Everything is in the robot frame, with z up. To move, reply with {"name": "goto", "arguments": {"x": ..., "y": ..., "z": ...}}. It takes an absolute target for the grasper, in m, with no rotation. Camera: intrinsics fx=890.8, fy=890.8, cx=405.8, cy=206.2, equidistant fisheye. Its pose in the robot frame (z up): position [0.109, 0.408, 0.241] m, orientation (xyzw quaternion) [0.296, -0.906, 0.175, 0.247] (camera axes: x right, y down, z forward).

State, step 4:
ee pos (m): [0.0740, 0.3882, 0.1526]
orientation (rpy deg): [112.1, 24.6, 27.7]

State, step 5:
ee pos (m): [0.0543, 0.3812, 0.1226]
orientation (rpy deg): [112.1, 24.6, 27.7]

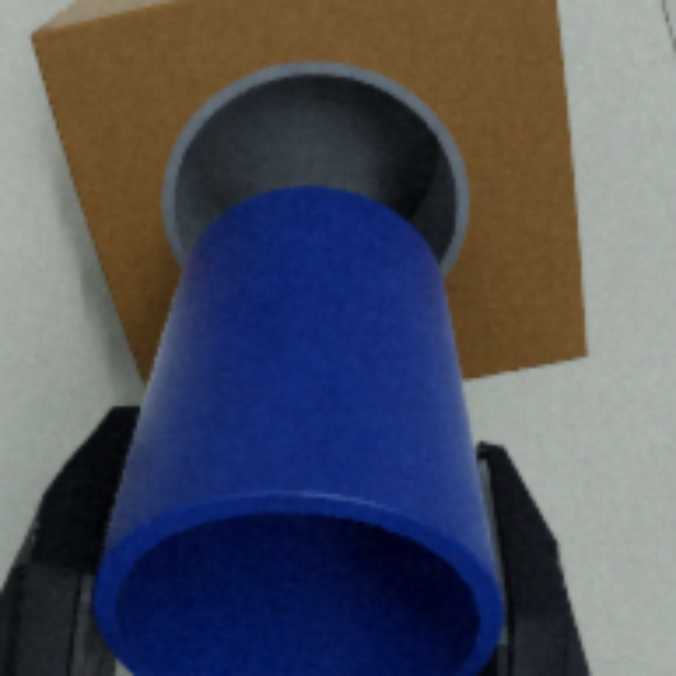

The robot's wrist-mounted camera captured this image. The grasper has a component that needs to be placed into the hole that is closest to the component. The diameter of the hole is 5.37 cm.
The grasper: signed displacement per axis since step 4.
[-0.0197, -0.0070, -0.0300]
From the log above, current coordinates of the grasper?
[0.0543, 0.3812, 0.1226]
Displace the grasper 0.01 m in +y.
{"name": "goto", "arguments": {"x": 0.0543, "y": 0.3912, "z": 0.1226}}
